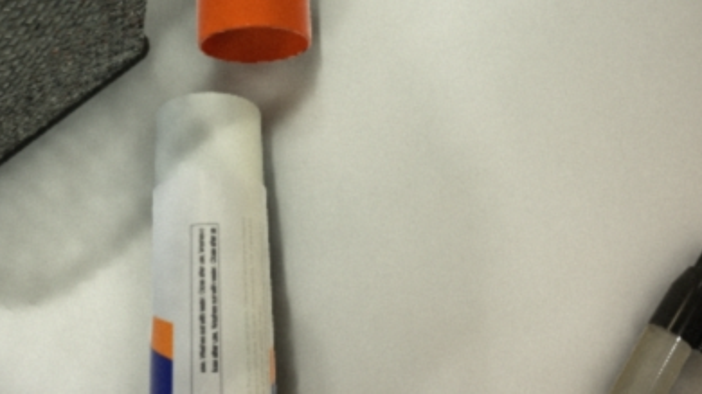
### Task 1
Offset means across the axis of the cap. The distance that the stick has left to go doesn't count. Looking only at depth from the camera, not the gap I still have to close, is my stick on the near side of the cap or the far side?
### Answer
It's on the far side.
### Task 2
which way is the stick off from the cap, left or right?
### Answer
left
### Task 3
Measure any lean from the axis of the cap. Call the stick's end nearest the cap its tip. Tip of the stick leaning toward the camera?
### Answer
No
